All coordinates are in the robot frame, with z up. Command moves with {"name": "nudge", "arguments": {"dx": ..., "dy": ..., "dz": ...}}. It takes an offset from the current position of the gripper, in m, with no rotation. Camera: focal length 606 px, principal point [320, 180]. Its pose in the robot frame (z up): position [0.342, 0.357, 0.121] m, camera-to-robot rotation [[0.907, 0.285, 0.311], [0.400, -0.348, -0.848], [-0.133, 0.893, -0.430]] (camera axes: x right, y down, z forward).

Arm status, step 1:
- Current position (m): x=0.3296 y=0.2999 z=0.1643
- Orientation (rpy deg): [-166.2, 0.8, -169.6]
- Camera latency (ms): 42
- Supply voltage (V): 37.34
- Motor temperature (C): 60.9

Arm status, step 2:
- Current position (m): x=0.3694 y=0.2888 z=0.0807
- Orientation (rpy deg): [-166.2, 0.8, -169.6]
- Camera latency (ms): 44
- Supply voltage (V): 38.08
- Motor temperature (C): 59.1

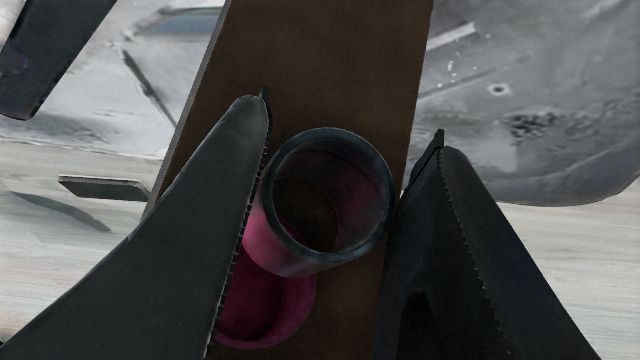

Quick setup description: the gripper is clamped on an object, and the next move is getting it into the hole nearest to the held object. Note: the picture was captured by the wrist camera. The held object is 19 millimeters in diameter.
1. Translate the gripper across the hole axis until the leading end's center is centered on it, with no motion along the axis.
{"name": "nudge", "arguments": {"dx": -0.0045, "dy": 0.0000, "dz": 0.0095}}
